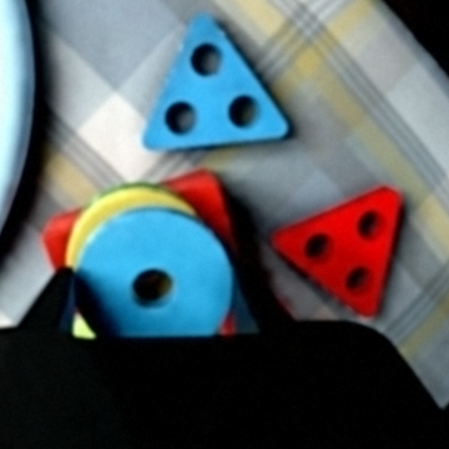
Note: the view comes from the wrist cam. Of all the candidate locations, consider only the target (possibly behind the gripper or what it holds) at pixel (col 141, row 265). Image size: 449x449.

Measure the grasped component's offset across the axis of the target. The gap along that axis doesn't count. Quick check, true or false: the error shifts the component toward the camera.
False
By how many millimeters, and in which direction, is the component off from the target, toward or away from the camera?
2.8 mm away from the camera
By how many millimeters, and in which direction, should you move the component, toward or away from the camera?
2.8 mm toward the camera
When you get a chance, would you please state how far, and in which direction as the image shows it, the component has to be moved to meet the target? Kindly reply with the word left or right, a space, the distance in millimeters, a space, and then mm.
left 2.8 mm
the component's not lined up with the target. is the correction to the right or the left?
to the left
